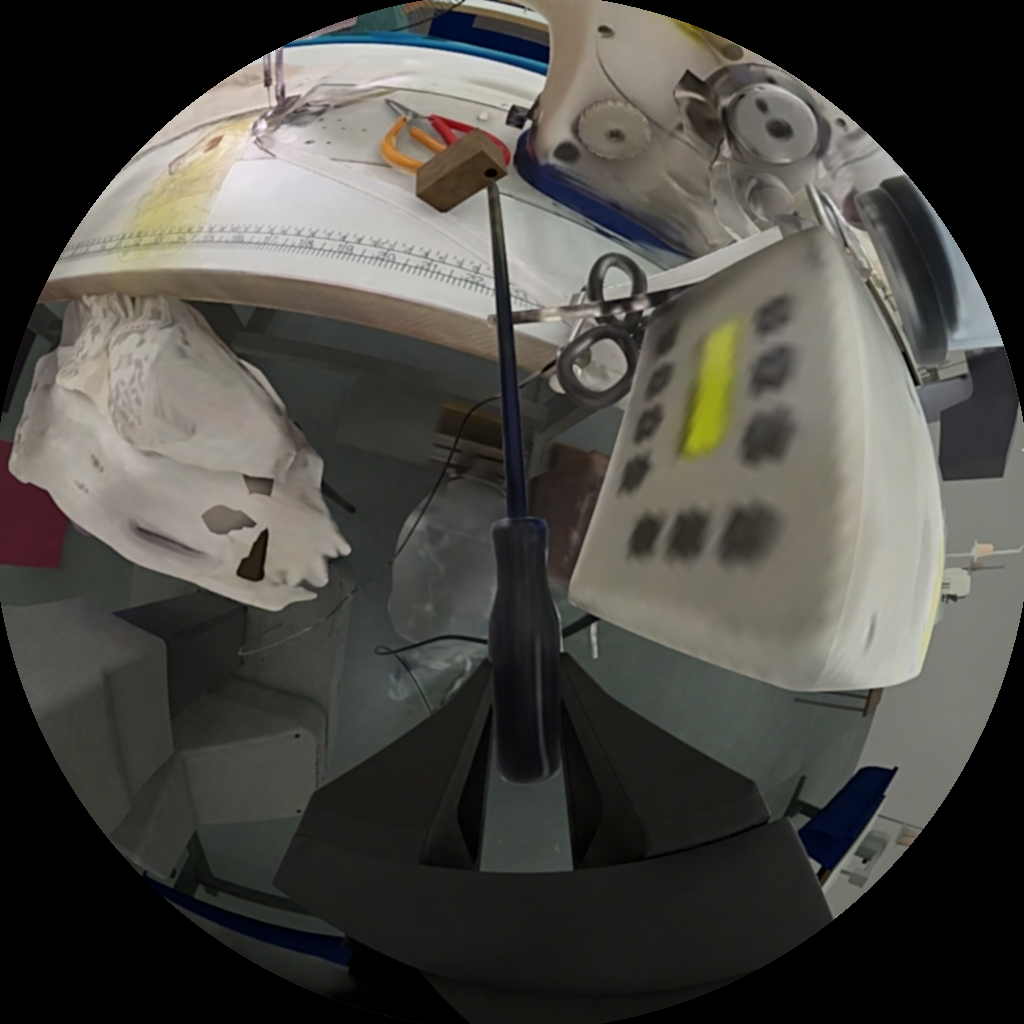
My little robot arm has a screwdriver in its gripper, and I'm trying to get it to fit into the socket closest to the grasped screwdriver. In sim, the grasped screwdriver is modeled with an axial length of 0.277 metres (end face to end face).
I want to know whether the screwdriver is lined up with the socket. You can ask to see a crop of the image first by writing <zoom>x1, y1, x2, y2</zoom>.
<zoom>430, 140, 530, 240</zoom>
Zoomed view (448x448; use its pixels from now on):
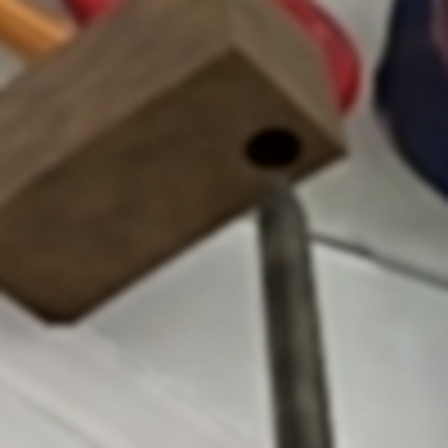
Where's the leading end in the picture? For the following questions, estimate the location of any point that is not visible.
[278, 180]
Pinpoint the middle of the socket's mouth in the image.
[273, 148]
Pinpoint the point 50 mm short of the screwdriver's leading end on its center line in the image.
[291, 382]
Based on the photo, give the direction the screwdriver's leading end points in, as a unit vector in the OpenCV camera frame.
[-0.06, -0.99, 0.15]
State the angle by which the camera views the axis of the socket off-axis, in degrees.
33°
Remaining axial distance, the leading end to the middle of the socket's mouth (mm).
2.8 mm
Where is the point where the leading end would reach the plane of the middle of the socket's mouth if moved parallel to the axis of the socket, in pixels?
[276, 169]
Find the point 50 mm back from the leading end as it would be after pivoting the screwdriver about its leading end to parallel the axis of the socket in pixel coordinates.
[324, 412]
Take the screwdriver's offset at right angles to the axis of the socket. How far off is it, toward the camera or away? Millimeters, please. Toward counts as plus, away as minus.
-3.5 mm
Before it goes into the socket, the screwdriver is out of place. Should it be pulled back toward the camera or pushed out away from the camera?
Pulled back
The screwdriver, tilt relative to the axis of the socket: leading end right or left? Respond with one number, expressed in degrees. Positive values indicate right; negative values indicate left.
3
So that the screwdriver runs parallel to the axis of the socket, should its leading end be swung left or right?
Left
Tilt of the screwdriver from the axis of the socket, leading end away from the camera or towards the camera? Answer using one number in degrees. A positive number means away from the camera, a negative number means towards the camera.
6
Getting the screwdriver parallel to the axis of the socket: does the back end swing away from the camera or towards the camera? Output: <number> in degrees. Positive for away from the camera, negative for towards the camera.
6
